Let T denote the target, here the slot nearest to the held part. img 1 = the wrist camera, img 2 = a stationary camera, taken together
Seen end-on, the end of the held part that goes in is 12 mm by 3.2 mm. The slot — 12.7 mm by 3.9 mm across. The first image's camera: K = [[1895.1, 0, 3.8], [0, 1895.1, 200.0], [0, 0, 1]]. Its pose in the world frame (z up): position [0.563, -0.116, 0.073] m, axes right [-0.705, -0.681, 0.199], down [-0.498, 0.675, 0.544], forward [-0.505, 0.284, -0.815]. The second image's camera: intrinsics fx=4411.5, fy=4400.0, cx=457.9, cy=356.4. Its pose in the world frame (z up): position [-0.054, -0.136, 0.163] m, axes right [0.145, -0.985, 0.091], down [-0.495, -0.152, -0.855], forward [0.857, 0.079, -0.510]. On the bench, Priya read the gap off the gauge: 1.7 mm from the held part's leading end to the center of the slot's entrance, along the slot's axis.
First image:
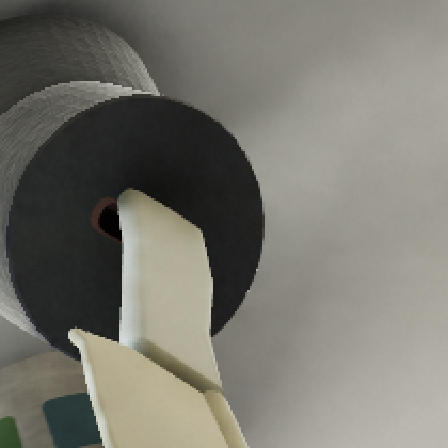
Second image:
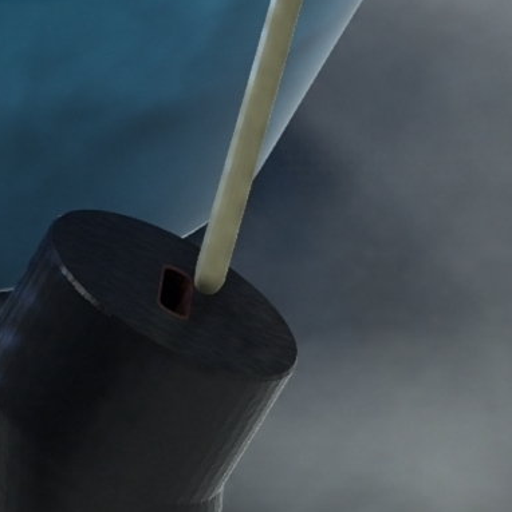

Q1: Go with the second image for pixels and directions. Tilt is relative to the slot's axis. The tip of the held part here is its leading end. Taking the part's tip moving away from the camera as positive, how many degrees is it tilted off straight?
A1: -16°

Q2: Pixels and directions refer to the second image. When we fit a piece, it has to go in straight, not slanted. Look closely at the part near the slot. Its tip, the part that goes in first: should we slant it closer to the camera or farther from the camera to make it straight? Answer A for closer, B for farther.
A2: B

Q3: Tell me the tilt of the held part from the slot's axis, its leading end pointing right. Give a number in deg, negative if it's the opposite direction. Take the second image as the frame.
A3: +15

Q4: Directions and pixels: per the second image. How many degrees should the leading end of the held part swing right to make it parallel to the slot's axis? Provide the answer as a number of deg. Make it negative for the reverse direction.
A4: -15
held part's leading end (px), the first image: x=159, y=215
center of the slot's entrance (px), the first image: x=140, y=235
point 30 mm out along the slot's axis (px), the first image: x=247, y=277
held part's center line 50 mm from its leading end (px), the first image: x=185, y=310
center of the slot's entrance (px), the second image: x=175, y=291
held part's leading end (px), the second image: x=204, y=293
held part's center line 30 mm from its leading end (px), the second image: x=268, y=67
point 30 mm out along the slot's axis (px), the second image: x=289, y=100
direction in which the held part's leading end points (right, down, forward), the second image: [-0.28, 0.96, 0.10]
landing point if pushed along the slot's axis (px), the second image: x=198, y=304
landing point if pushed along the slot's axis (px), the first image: x=153, y=213
